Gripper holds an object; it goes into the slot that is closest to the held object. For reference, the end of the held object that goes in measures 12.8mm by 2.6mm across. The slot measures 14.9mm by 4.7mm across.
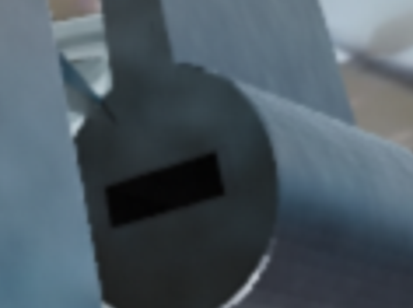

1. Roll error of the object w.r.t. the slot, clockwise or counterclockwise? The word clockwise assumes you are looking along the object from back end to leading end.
clockwise

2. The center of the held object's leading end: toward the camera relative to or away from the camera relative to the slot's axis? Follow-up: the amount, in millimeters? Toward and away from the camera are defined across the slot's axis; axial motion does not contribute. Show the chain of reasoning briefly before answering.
Leading end at [118, 126], slot at [162, 190]
Gap along the axis ≈ 17.9 mm
Pushed straight in, it lands at [219, 160]
Its miss has a component of 47.9 px toward the camera
Scale that way ≈ 7.99 px/mm
Offset = 47.9 / 7.99 = 6.0 mm
Answer: toward, 6.0 mm

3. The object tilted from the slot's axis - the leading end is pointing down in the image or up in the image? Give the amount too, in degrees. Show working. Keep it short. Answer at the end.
Leading end at [118, 126]
10 mm back along its center line: [51, 88]
If it were straight, that would be at [55, 105]
The difference has a component of 16.0 px up in the image
At about 10.63 px/mm, that's 16.0 / 10.63 = 1.5 mm
Its back end leans asin(1.5 / 10) = 9° that way, so its leading end points down in the image
Answer: down, 9°

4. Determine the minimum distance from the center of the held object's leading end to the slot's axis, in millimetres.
7.8 mm

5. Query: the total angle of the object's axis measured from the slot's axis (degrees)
11°
